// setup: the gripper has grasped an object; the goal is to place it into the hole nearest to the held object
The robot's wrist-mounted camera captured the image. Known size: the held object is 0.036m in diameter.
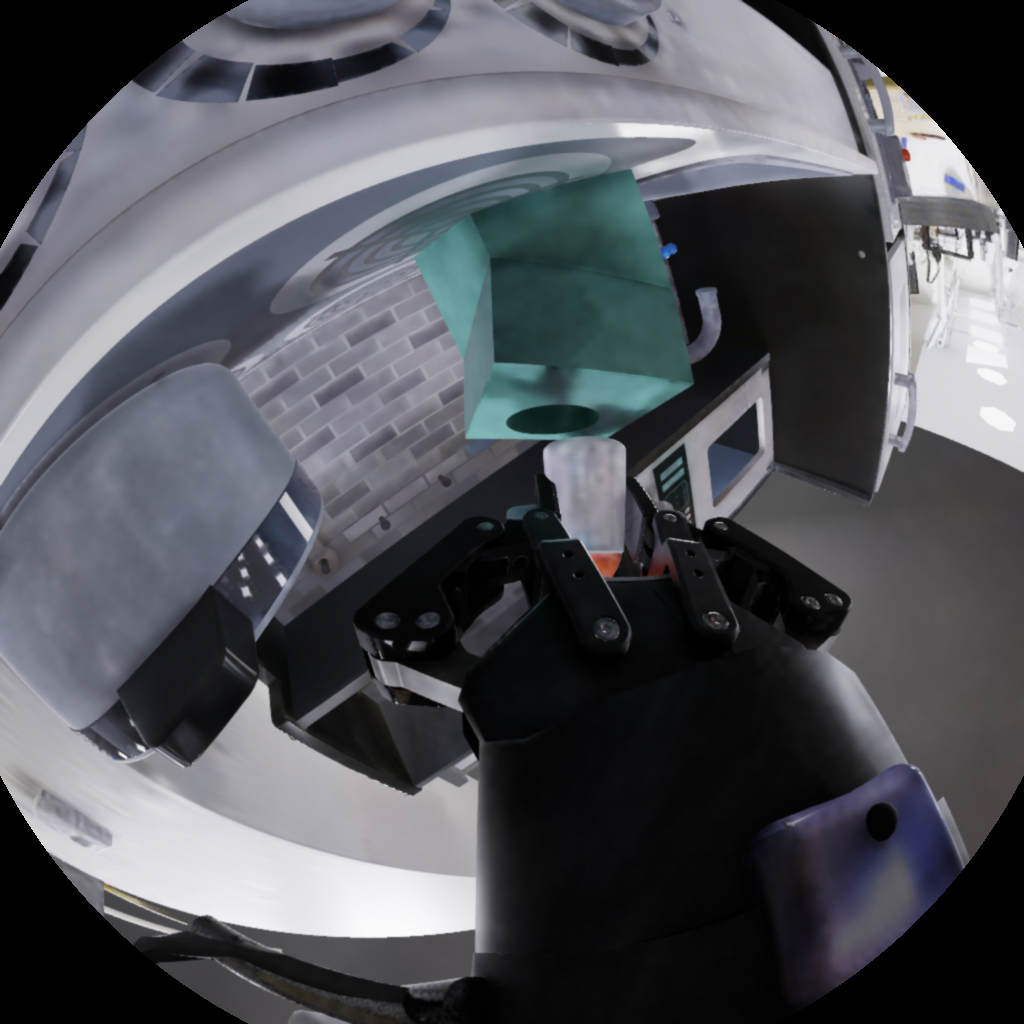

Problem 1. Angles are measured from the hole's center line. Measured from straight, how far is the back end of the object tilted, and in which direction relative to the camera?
2°, toward the camera

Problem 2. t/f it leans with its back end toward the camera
true

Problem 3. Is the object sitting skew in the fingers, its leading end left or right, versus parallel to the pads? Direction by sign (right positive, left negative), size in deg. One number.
0

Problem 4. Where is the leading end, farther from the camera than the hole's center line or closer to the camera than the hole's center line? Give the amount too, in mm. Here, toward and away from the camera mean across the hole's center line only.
farther, 10.7 mm

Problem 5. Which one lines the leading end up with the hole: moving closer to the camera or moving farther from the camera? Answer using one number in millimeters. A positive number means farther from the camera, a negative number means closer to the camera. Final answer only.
-10.7

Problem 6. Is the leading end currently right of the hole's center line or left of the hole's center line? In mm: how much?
right, 12.3 mm

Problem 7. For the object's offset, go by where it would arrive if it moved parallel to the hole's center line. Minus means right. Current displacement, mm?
-12.3 mm
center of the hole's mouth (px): [552, 421]
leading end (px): [584, 447]
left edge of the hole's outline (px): [506, 425]
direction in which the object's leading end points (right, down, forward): [0.01, -0.99, 0.12]
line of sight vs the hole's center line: 72°
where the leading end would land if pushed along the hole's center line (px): [582, 426]
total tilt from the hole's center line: 4°
